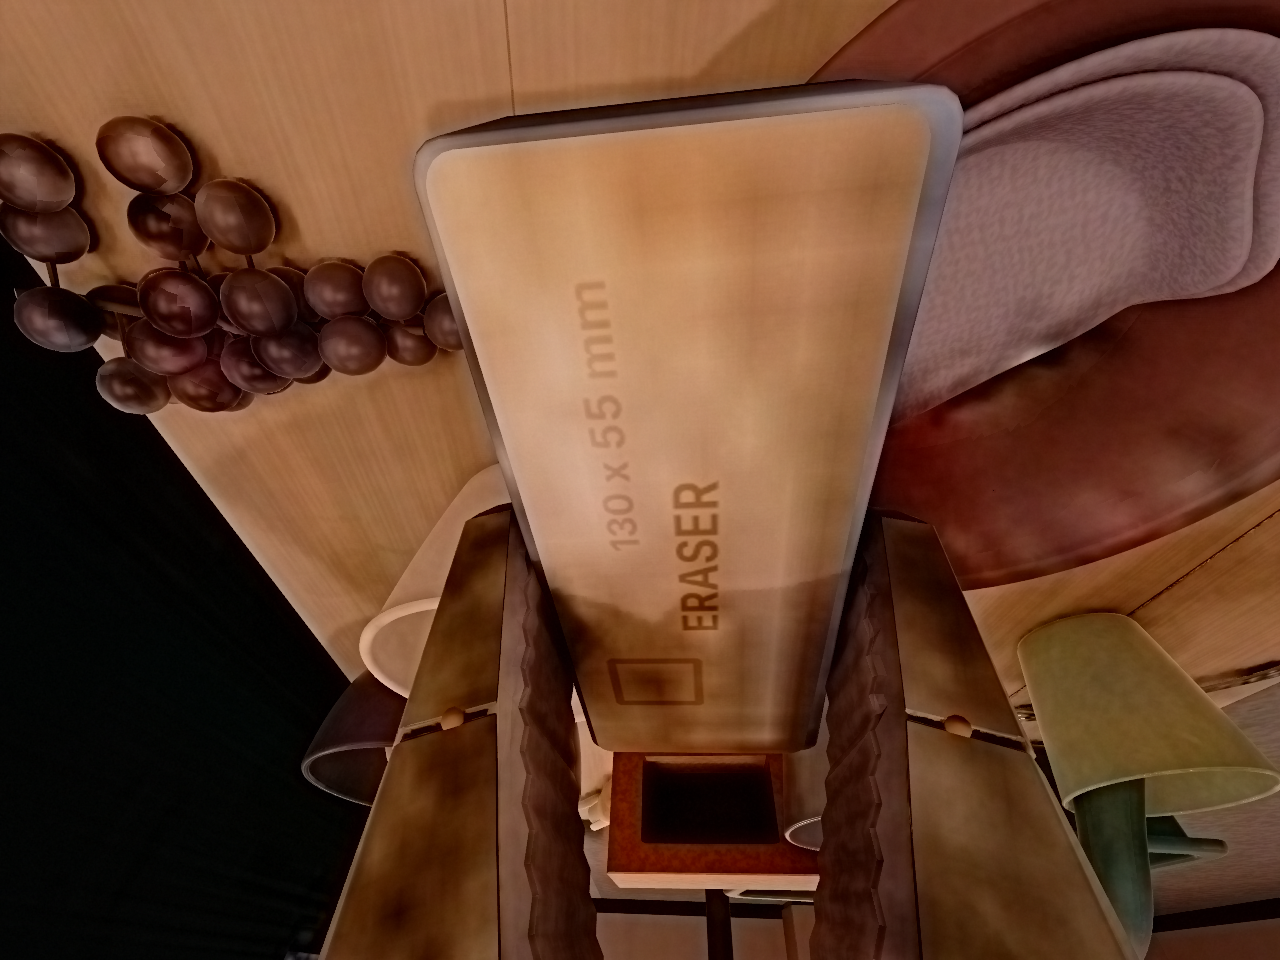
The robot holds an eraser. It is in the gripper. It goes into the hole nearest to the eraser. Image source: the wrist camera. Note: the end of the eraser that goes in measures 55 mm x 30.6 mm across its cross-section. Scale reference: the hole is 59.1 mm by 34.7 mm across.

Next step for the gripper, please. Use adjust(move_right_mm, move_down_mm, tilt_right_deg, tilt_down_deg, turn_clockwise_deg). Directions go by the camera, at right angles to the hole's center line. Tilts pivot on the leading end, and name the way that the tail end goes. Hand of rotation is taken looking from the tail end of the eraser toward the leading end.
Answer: adjust(0.4, -5.9, -1, 8, -1)
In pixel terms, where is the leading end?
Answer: (700,696)
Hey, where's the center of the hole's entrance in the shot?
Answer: (707,797)
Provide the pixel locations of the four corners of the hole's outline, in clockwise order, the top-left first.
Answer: (642,756), (768,755), (780,844), (641,843)
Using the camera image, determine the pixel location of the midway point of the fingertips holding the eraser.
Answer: (692,527)
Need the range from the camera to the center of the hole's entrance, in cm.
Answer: 27.9 cm
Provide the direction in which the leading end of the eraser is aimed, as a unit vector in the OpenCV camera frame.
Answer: [0.09, 0.79, 0.61]
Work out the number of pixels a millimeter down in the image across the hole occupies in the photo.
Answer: 2.5
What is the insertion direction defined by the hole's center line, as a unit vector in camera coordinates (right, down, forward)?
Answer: [0.11, 0.70, 0.71]
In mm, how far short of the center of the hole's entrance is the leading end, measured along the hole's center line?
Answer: Unclear when looking along the axis: about 119 to 148 mm. A look from the side would settle it.
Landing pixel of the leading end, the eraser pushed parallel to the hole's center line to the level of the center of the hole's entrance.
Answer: (707,812)
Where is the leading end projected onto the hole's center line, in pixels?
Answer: (700,674)
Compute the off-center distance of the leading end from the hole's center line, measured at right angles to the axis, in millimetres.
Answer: 5.9 mm
